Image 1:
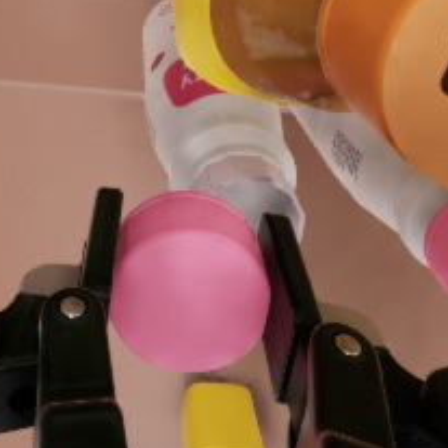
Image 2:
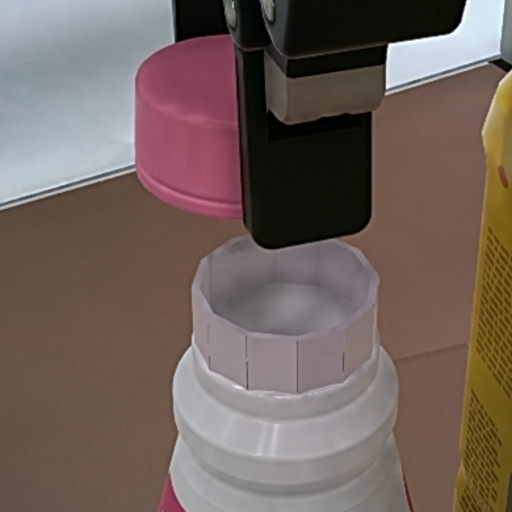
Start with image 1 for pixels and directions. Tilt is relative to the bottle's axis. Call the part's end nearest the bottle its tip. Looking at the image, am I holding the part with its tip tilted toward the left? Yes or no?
No
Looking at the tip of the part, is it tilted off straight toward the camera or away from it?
Away
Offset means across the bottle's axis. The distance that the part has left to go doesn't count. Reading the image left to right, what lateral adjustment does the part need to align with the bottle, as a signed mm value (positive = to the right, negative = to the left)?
+19 mm
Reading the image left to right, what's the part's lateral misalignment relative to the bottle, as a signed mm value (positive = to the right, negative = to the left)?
-19 mm
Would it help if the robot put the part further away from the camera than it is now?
Yes
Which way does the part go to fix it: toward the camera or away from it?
Away from the camera, 5 mm.
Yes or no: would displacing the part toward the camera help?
No
